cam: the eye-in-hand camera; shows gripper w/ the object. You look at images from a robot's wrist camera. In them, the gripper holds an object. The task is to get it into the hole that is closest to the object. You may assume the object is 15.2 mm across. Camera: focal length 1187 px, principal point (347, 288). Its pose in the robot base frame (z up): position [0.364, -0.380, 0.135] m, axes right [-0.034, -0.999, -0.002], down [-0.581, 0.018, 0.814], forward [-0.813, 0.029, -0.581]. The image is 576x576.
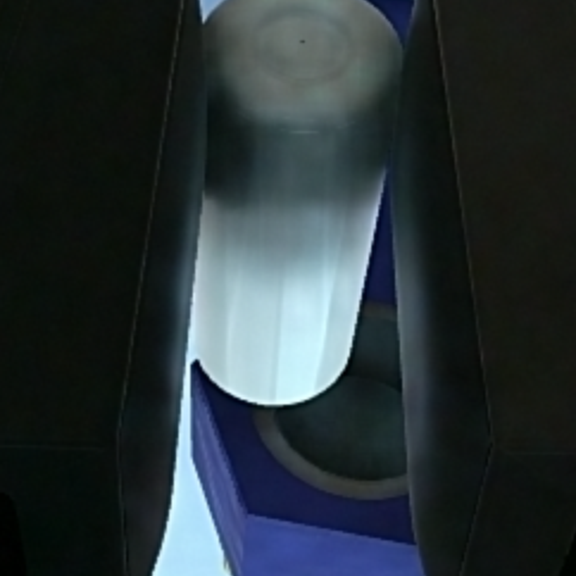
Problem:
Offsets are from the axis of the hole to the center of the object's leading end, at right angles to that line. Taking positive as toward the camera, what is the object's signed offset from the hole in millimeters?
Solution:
+4 mm
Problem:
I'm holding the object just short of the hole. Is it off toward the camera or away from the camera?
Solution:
It's off toward the camera.
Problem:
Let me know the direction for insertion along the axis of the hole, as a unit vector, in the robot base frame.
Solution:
[-0.99, 0.13, 0.00]
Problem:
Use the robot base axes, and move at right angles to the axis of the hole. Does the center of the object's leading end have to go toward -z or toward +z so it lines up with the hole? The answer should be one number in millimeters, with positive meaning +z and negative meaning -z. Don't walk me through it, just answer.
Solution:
-3
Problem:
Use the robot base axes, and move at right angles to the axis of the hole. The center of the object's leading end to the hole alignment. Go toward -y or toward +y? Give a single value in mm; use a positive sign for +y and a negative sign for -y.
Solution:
-10
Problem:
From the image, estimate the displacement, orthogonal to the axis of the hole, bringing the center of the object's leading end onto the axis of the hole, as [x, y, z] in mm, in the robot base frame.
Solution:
[-1.4, -10.5, -3.1]
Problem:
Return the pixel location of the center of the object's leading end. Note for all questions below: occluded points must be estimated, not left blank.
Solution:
(272, 338)
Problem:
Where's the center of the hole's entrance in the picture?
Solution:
(363, 394)
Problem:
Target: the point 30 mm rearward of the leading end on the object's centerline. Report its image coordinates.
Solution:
(293, 128)
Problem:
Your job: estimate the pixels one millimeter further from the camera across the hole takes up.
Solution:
7.9
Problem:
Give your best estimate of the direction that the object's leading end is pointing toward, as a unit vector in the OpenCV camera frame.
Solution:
[-0.10, 0.57, 0.82]
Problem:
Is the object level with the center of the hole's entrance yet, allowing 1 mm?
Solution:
No
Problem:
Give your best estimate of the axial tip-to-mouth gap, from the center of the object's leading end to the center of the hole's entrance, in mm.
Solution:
15 mm
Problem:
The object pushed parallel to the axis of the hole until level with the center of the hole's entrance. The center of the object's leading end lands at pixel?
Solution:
(265, 413)
